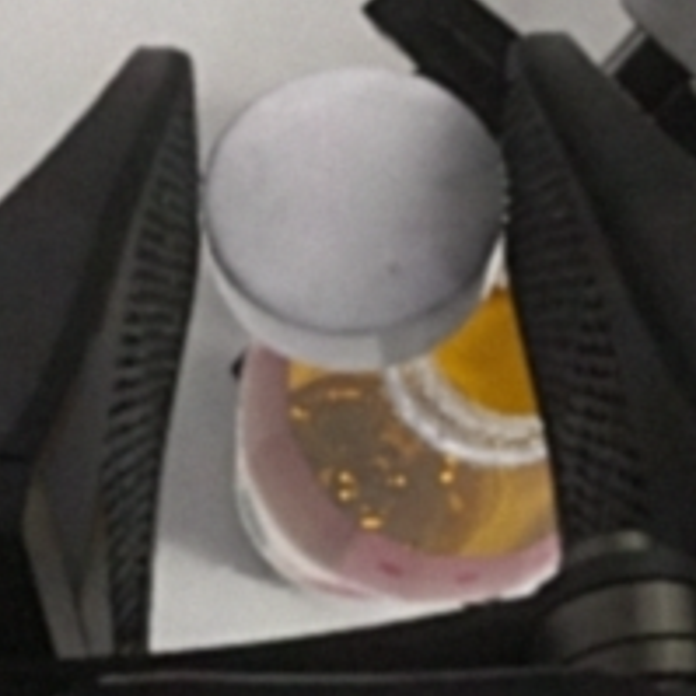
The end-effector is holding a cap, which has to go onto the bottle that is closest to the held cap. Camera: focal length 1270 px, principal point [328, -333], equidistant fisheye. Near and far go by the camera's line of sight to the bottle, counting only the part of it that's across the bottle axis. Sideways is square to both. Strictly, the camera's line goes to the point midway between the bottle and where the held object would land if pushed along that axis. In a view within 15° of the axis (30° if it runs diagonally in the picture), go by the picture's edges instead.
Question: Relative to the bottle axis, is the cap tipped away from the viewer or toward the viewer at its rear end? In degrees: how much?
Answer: away, 3°
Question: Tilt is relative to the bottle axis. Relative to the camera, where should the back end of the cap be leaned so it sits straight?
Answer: Toward the camera
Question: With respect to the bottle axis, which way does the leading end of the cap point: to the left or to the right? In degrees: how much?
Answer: right, 9°
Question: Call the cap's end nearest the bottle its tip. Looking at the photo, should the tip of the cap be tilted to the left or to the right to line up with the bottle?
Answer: To the left.
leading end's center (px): [355, 239]
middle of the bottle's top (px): [523, 327]
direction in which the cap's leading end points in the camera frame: [0.04, 0.76, 0.65]
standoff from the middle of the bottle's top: 11 mm
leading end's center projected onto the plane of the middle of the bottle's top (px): [347, 266]
